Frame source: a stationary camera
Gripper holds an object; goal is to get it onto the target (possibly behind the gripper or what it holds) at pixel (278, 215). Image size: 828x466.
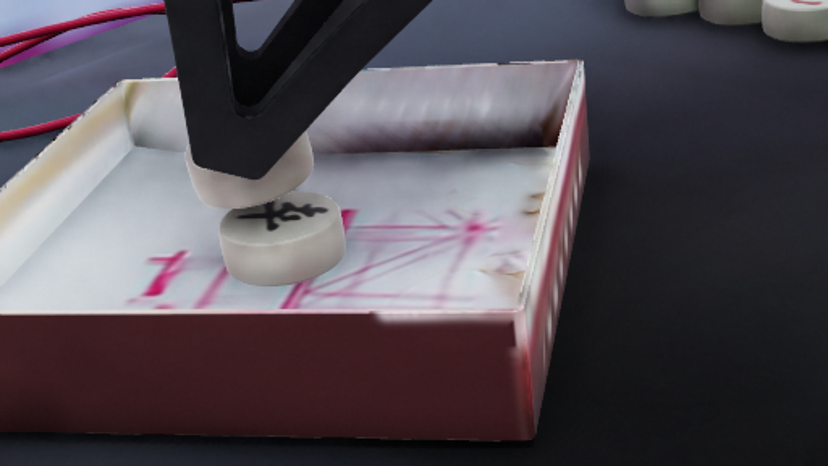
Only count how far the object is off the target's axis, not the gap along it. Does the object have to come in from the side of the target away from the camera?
Yes
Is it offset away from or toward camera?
Away
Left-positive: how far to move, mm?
-3.4 mm
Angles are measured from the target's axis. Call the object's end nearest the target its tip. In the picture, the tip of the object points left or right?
right
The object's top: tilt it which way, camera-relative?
Away from the camera.
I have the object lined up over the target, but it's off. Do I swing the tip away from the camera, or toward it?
Toward the camera.
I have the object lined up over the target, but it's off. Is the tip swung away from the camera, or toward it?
Away from the camera.
